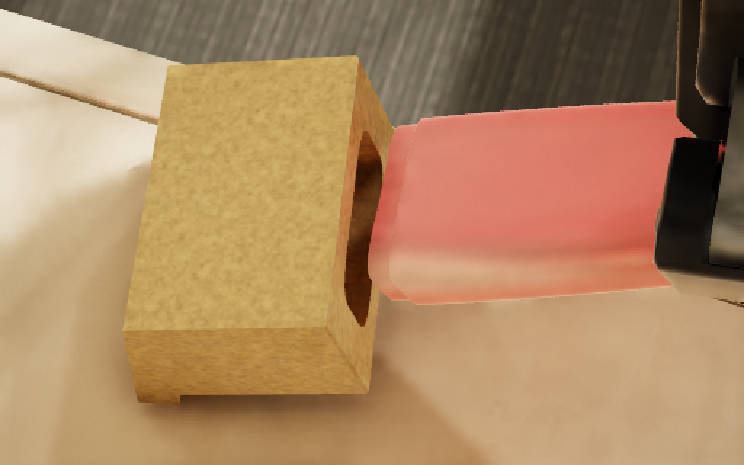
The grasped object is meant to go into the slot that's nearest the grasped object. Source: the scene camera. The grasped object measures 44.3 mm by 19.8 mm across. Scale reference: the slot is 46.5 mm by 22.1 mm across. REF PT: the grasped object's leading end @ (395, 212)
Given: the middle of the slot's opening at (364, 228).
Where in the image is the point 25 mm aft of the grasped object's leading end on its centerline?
(490, 206)
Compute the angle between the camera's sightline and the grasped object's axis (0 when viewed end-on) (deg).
62°
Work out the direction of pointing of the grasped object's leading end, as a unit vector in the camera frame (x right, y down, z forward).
[-0.88, 0.06, 0.48]
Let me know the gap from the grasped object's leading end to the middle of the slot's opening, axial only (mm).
7.6 mm
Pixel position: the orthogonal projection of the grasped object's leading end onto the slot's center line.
(394, 227)
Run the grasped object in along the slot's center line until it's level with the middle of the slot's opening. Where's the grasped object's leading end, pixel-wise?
(365, 213)
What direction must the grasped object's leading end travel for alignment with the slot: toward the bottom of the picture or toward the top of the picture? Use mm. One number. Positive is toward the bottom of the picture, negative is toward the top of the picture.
3.5
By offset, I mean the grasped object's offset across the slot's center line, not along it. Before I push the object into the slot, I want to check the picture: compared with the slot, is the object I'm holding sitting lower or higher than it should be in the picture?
higher
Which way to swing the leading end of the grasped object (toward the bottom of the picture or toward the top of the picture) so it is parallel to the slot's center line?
up
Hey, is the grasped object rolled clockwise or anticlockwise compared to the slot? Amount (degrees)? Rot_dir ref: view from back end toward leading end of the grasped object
0°
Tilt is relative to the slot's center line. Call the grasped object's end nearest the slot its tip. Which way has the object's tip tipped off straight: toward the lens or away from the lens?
Away from the lens, by 13°.
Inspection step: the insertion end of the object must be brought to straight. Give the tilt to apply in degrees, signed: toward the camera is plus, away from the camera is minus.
13°
